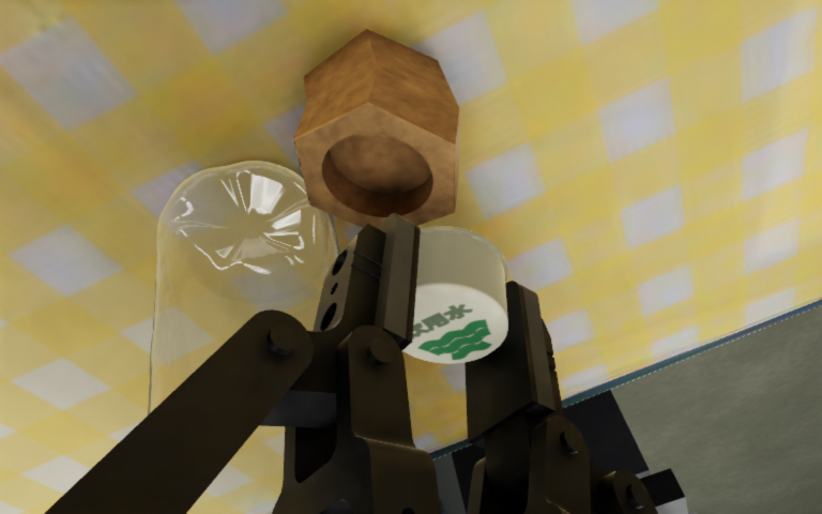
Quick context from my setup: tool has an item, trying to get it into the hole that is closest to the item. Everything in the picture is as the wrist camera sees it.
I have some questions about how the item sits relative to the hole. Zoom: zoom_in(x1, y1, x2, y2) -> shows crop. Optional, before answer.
zoom_in(170, 34, 650, 514)
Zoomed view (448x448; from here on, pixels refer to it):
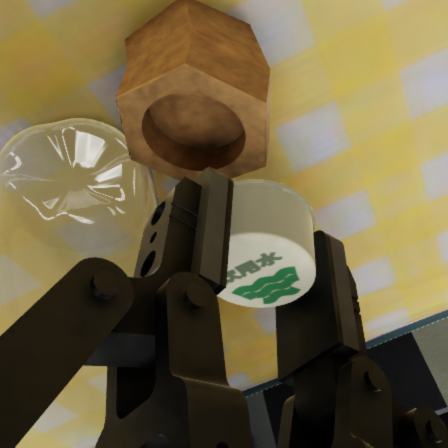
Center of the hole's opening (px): [193, 134]
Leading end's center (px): [257, 220]
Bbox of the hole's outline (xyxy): [141, 92, 245, 170]
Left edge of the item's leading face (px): [199, 212]
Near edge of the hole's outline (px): [197, 93]
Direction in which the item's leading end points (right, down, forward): [0.08, -0.72, 0.69]
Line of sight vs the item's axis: 47°
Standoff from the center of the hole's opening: 31.1 mm
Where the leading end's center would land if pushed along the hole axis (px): [265, 142]
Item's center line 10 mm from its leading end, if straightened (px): [253, 250]
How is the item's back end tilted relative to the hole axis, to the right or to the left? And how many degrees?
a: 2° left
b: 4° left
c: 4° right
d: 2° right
d
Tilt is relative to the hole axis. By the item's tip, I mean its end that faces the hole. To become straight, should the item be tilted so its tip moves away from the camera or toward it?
It should be tilted so its tip moves toward the camera.
